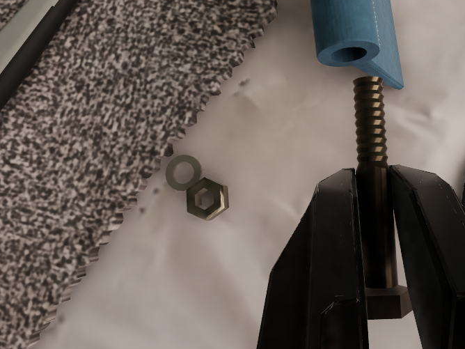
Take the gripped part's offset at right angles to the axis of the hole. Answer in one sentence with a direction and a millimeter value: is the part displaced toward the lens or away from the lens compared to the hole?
It is displaced 2.5 mm away from the lens.
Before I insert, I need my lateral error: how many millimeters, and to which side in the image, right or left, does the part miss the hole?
4.2 mm, right
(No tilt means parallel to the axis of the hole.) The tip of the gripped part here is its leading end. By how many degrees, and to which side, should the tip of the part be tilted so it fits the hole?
4.5° to the left
